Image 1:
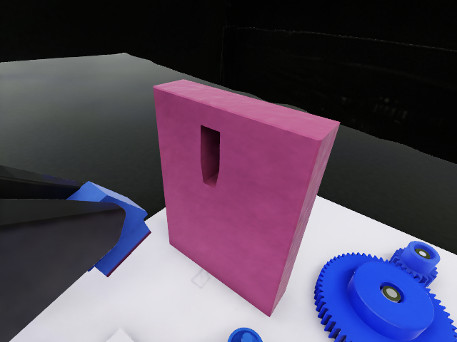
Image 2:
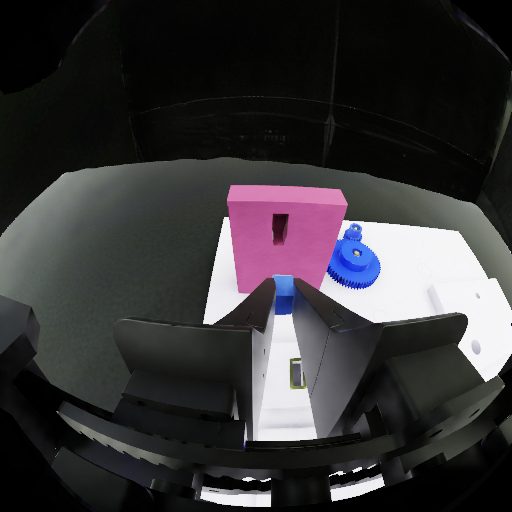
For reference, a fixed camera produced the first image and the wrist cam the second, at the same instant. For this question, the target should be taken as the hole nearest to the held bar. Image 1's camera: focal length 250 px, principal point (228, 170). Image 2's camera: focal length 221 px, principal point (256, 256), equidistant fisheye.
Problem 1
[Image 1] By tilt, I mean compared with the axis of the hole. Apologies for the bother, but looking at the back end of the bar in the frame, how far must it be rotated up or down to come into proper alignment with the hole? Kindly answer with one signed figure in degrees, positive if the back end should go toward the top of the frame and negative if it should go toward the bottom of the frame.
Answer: +12°

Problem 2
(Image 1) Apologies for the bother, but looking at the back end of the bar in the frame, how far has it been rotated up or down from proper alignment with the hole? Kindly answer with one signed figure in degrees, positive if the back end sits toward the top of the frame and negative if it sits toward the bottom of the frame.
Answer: -12°

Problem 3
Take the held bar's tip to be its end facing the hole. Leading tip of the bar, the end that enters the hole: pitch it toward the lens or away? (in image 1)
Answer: Away

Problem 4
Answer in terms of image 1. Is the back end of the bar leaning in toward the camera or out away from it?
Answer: away
